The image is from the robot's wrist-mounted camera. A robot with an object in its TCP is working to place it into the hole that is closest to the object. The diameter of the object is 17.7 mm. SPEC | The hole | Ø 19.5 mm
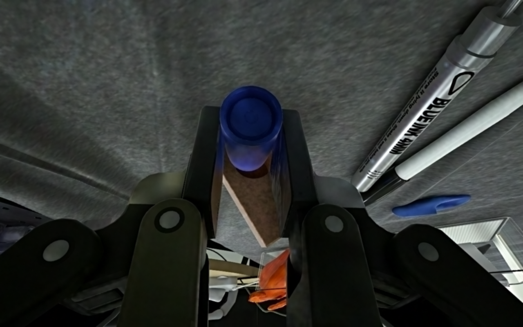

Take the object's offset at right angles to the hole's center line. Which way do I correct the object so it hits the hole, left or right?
right

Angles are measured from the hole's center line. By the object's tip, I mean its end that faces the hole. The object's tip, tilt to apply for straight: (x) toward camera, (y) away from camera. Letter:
x

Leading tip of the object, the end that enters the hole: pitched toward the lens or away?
Away

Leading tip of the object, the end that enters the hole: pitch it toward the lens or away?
Toward the lens
